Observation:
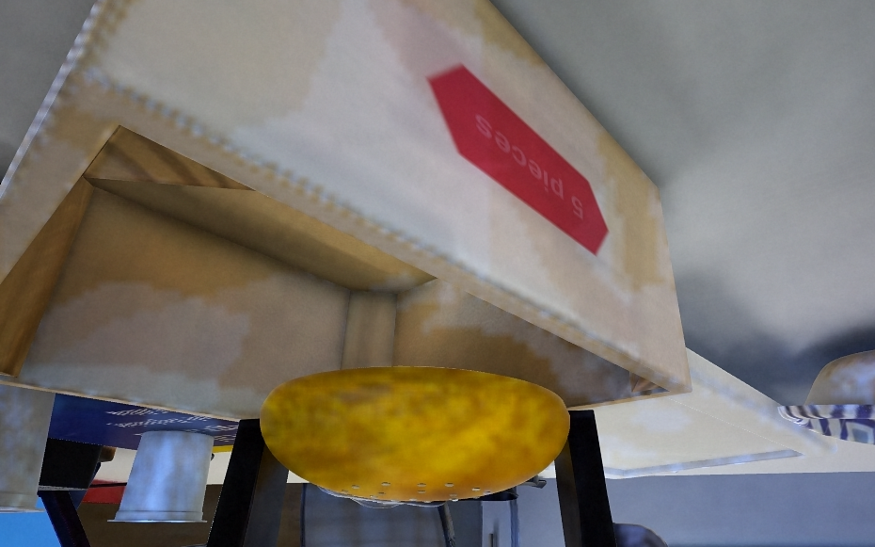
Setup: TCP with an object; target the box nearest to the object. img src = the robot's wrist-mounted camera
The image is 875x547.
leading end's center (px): (420, 406)
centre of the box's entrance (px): (319, 379)
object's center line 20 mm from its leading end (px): (416, 491)
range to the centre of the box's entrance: 13.2 cm
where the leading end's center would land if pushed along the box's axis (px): (421, 389)
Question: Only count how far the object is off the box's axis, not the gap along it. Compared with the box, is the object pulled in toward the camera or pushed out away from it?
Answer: Pushed out
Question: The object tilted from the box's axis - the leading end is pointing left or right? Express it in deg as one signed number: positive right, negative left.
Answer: -1
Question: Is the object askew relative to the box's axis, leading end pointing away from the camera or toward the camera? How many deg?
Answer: away, 1°
